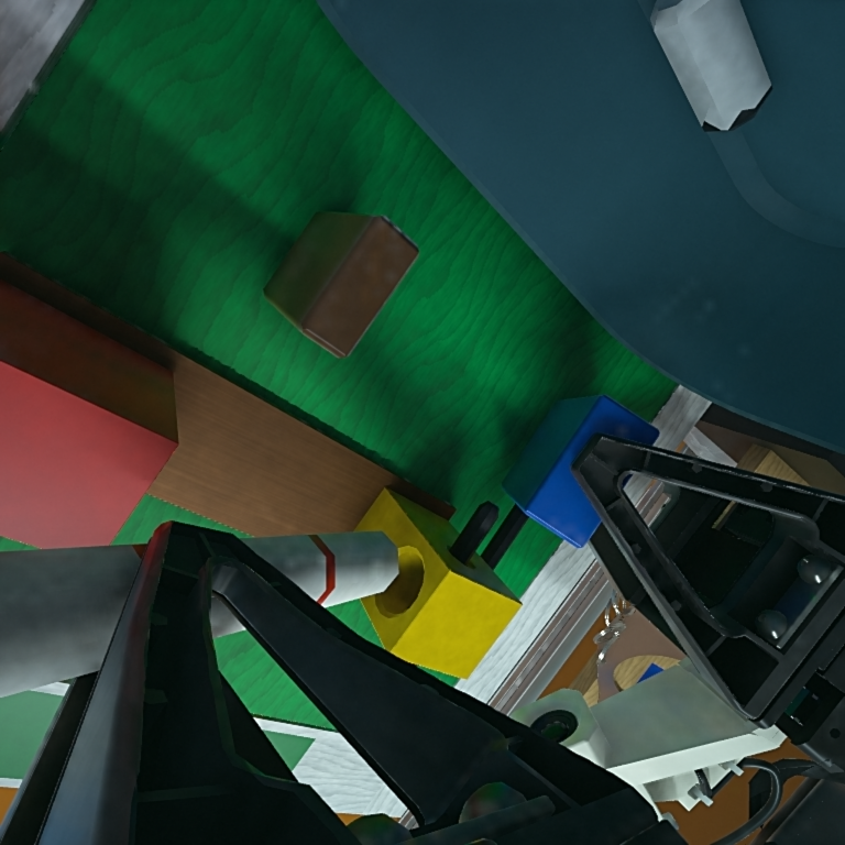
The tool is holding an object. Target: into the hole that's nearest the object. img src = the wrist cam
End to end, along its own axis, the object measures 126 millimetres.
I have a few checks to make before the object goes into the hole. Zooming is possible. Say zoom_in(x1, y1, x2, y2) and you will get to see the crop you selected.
zoom_in(240, 400, 500, 660)
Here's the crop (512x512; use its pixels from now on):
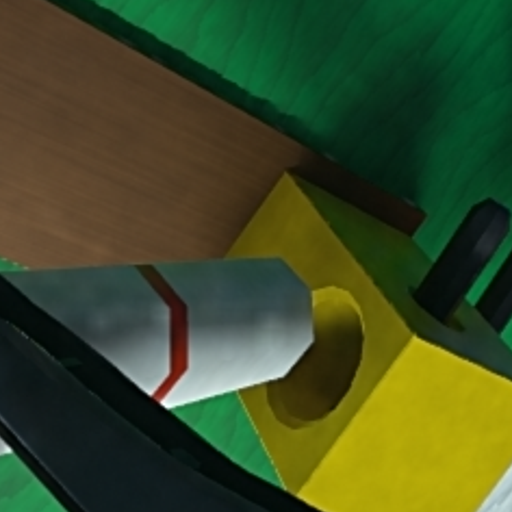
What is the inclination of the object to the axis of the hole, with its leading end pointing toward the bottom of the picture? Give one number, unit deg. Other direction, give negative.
-14.6
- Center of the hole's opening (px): (313, 355)
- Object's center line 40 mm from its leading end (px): (112, 339)
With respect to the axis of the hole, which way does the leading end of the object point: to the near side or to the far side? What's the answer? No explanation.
Far side
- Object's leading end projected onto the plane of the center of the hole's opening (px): (317, 336)
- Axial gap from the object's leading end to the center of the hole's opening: 11.0 mm
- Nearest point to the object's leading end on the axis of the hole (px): (262, 334)
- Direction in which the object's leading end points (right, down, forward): [0.40, 0.16, 0.90]
